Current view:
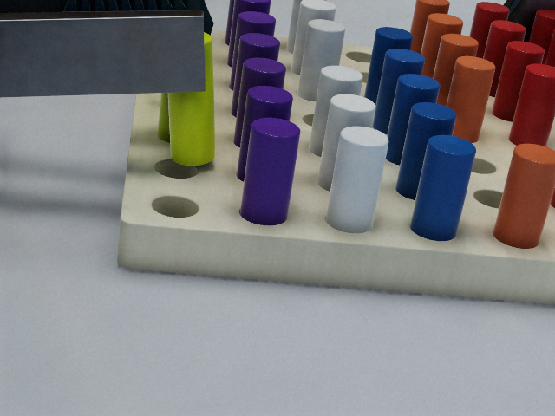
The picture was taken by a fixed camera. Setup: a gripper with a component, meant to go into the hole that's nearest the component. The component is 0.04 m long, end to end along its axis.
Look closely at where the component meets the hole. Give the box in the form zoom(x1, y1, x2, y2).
zoom(130, 70, 250, 190)
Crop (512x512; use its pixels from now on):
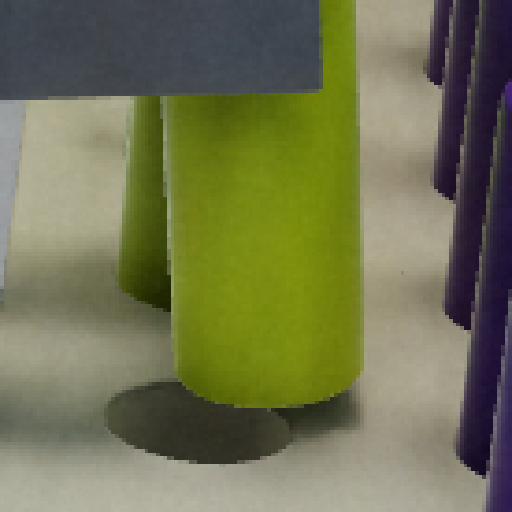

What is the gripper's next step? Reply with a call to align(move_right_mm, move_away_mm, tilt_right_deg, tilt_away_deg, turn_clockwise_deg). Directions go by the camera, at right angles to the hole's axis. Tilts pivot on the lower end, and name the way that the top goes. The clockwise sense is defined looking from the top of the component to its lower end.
align(-4.9, -5.3, 7, 1, 0)
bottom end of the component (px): (270, 370)
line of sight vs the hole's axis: 64.9°
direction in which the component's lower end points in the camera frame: [0.00, 0.89, 0.46]
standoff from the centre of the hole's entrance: 2 mm
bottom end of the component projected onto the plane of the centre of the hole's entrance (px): (267, 397)
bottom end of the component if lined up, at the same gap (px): (202, 393)
